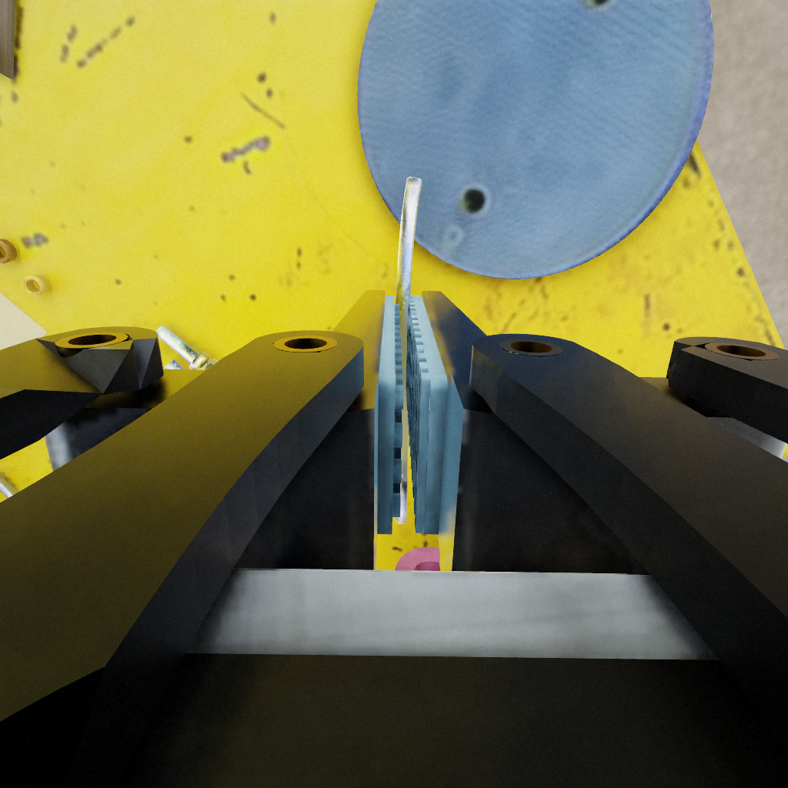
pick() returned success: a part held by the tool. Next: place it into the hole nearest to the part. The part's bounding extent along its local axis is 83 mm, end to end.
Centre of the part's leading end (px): (400, 521)
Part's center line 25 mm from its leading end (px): (403, 430)
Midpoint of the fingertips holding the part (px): (402, 343)
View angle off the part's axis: 61°
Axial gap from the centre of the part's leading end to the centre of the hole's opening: 12.6 mm
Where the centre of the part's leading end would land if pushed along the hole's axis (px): (398, 558)
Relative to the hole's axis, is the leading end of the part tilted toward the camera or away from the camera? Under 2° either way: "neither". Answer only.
Toward
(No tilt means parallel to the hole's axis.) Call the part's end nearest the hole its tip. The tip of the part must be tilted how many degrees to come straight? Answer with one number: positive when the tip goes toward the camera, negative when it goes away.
-10°
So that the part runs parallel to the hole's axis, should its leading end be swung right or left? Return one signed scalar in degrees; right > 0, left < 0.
-1
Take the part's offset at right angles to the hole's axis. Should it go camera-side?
Yes.
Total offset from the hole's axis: 9.8 mm
